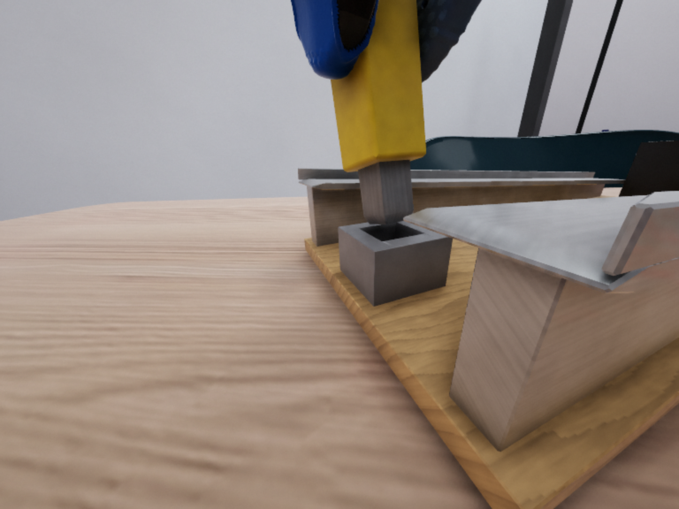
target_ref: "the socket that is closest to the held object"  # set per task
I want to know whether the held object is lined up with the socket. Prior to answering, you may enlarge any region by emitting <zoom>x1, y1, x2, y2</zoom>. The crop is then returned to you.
<zoom>260, 40, 510, 290</zoom>
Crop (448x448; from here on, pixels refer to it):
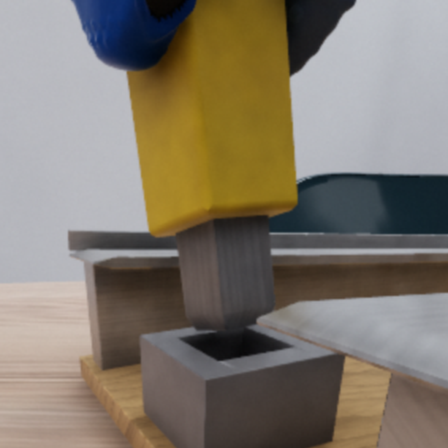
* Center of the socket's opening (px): (233, 342)
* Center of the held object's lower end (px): (230, 326)
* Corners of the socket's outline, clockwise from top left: (180, 338), (244, 327), (291, 346), (219, 360)
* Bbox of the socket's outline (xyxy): [180, 327, 291, 360]
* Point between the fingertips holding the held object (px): (196, 73)
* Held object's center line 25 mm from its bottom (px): (216, 185)
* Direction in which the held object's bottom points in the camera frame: [0.15, 0.97, 0.21]
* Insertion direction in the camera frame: [0.05, 0.92, 0.39]
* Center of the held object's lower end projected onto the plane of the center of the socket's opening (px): (230, 342)
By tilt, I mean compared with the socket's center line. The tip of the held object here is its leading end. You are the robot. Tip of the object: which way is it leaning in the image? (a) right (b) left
a
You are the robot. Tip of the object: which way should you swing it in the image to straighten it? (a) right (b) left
b
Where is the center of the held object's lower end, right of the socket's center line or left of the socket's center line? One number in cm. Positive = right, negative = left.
-0.05
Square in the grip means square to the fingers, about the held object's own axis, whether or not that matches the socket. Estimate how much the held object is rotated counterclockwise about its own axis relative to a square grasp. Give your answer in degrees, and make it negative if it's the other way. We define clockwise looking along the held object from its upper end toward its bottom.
-5
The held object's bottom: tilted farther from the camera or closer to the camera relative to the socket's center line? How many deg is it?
9° closer
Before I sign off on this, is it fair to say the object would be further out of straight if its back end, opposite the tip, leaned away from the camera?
Yes
